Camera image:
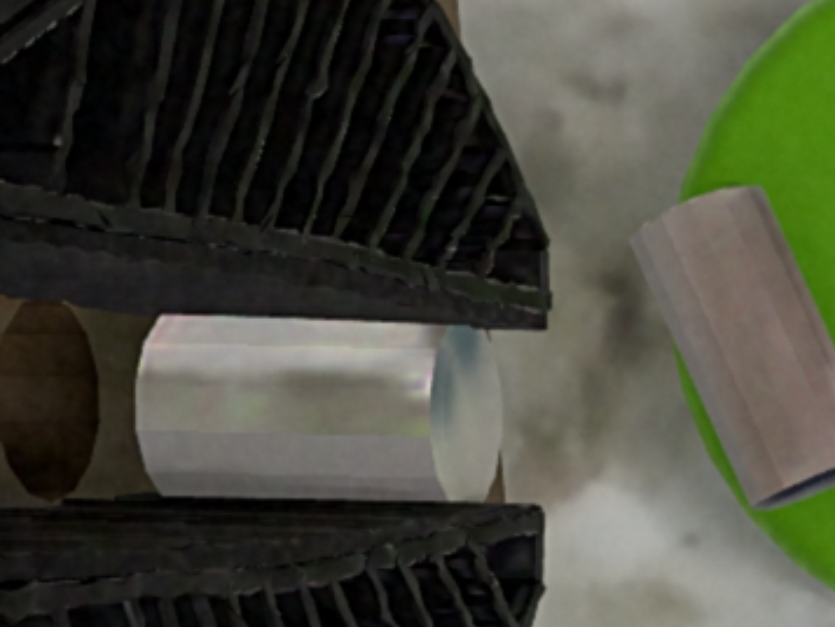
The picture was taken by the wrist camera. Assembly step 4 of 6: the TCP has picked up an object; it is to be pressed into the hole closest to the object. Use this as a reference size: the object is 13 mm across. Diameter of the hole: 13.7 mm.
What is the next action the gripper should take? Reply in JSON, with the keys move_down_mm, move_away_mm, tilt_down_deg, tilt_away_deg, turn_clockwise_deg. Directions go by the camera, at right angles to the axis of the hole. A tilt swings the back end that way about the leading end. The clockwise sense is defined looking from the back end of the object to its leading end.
{"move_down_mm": -0.5, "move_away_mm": 2.4, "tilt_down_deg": -1, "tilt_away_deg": 0, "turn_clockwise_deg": 0}
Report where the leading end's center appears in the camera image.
[177, 407]
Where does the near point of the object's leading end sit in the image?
[128, 406]
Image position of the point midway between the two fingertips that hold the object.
[358, 411]
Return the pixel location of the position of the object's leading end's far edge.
[222, 407]
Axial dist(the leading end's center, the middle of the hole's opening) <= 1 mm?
No
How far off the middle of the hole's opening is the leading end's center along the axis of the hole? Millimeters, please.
10 mm
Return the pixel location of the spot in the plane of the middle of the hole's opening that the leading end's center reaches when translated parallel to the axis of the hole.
[30, 405]
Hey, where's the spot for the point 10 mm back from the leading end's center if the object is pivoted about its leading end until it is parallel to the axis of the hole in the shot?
[330, 409]
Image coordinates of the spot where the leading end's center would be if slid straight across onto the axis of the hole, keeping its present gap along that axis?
[194, 400]
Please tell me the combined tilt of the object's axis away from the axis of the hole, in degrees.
1
